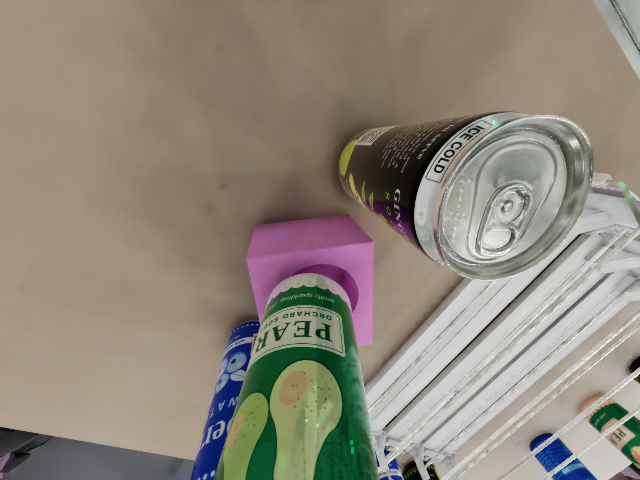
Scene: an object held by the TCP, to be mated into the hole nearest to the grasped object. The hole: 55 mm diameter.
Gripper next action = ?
Swing the object's back end 9° right, pivoting on its leading end. Shift the object 7 mm right and 5 mm away from the camera. Then guide it straight in.

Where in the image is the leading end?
[309, 302]

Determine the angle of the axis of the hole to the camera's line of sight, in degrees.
37°

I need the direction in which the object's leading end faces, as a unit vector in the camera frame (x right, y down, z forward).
[0.00, -0.43, 0.90]

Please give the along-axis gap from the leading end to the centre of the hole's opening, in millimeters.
7 mm

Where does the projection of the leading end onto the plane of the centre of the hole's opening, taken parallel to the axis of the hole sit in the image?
[308, 296]

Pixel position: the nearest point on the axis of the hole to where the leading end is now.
[321, 305]

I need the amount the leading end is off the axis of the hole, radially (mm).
8 mm
